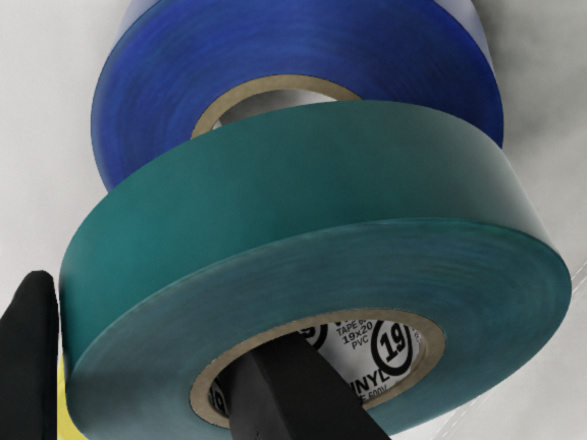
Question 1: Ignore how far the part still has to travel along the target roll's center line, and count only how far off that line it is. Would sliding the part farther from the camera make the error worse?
No
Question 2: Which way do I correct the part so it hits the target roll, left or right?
left
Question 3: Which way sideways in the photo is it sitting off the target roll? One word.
right
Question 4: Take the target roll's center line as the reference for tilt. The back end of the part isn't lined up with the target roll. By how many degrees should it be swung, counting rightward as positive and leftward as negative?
-16°
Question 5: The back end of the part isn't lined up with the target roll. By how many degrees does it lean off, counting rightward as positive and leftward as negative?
+16°
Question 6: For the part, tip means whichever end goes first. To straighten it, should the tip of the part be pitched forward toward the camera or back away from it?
The tip should be pitched back away from the camera.
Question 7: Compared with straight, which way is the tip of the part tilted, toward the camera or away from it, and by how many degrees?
Toward the camera, 8°
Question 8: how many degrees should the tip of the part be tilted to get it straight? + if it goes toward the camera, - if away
-8°
